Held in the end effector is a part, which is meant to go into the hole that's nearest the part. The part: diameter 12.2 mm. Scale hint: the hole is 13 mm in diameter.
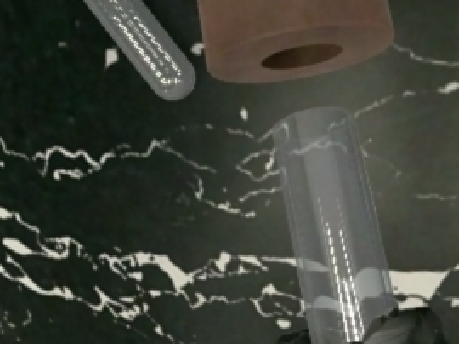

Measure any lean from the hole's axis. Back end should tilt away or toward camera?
away
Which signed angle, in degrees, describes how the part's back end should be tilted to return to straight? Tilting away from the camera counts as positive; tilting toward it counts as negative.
+13.6°
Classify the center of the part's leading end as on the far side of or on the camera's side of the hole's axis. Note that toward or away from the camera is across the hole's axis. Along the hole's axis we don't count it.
Camera's side
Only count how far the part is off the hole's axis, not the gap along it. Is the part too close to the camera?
Yes.
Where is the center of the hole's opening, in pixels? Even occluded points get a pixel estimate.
(302, 57)
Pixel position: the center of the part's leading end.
(313, 124)
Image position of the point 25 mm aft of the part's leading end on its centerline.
(347, 294)
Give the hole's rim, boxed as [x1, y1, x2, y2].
[261, 43, 342, 69]
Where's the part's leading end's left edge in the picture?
(272, 132)
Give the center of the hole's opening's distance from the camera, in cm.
9.4 cm
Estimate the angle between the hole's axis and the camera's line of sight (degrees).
75.6 deg
